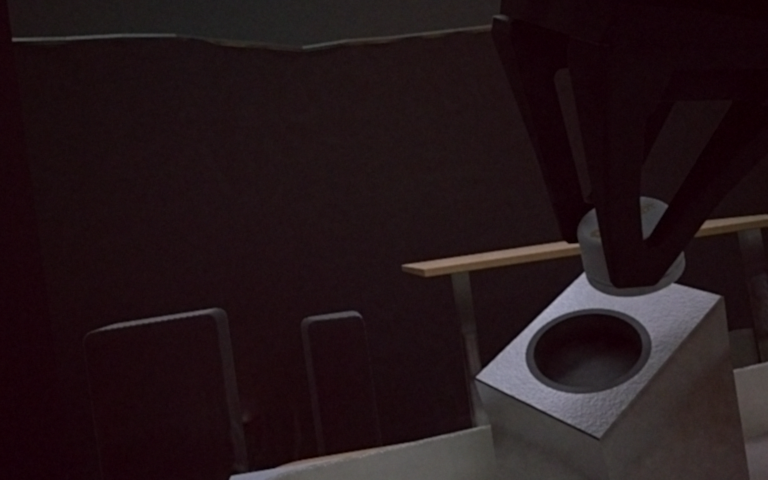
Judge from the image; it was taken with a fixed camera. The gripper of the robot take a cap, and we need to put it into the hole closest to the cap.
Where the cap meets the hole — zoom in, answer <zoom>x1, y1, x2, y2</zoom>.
<zoom>348, 60, 768, 480</zoom>
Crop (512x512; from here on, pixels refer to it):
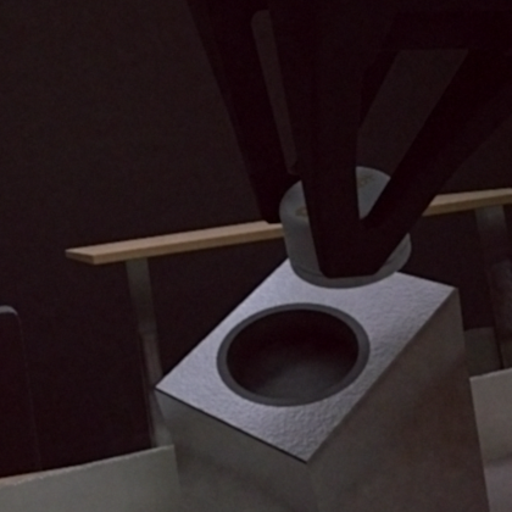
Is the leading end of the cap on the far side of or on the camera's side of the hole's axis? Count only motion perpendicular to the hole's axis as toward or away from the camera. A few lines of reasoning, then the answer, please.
Leading end at [348, 254], hole at [290, 351]
Gap along the axis ≈ 22.4 mm
Pushed straight in, it lands at [360, 316]
Its miss has a component of 23.2 px away from the camera
Scale that way ≈ 2.38 px/mm
Offset = 23.2 / 2.38 = 9.7 mm
Answer: Far side
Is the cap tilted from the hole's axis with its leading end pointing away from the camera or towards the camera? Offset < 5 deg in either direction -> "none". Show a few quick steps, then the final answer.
If it were straight, the cap would be seen about 53° from end-on
It's seen about 55° from end-on
Its back end leans 55 - 53 = 2° away from the camera, so its leading end points towards the camera
Answer: none
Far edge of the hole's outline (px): [283, 310]
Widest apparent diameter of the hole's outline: 134 px
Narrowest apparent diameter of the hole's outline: 88 px
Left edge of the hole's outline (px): [225, 361]
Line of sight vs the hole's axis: 48 deg
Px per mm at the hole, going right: 3.7
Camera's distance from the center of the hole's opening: 24.7 cm
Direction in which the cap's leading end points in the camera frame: [0.34, 0.82, 0.46]
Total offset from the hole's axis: 22.9 mm
